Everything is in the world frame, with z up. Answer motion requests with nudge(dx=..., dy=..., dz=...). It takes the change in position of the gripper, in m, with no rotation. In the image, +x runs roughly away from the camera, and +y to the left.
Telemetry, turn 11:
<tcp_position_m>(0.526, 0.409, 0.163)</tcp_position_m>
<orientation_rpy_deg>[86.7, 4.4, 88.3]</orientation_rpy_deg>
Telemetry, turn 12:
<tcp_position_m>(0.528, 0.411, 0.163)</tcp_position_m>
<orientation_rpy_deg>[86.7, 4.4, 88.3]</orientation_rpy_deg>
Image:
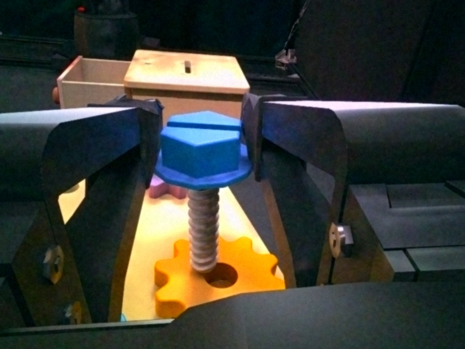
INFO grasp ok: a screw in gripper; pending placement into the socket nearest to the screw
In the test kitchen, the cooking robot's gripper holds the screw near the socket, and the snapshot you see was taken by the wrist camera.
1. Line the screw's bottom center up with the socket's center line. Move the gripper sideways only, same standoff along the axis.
nudge(dx=-0.003, dy=-0.007, dz=0.000)
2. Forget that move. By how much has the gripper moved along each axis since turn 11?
(0.002, 0.002, 0.000)
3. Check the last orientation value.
[86.7, 4.4, 88.3]
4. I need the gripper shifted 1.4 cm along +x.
nudge(dx=0.014, dy=0.000, dz=0.000)
